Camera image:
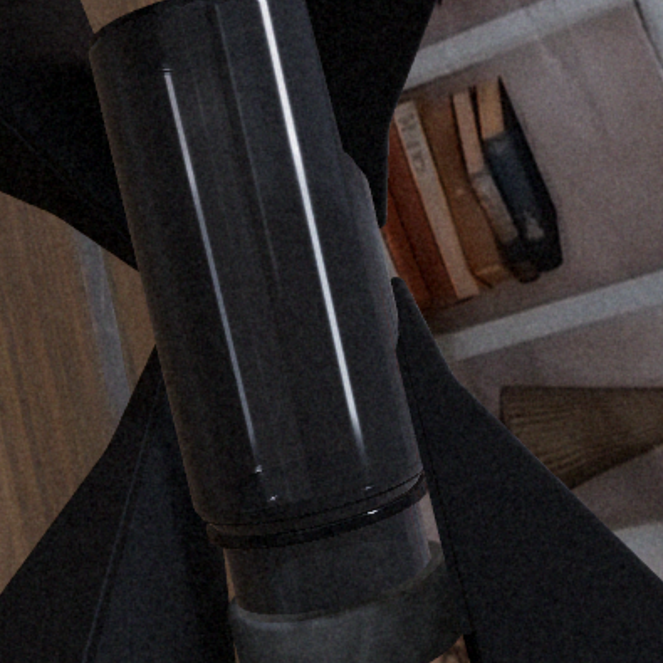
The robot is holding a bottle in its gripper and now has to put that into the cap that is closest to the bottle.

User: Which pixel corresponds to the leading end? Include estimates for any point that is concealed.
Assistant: [333, 574]
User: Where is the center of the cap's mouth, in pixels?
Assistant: [338, 577]
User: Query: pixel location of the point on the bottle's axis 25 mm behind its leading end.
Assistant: [297, 415]
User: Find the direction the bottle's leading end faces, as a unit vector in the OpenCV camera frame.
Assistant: [0.22, 0.98, 0.04]
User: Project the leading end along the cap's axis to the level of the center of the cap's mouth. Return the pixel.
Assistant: [335, 581]
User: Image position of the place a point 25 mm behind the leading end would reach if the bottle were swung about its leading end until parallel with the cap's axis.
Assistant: [294, 416]
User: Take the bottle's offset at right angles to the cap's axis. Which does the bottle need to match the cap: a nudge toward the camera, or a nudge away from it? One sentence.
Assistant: It needs a nudge away from the camera.
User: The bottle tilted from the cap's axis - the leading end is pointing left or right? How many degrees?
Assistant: 1 degree left
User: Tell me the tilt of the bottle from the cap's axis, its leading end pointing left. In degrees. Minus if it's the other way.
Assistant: 1
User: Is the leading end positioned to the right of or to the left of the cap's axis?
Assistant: Left
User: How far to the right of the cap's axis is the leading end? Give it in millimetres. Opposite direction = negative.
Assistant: -0.6
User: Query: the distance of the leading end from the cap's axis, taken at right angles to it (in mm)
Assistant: 2.0
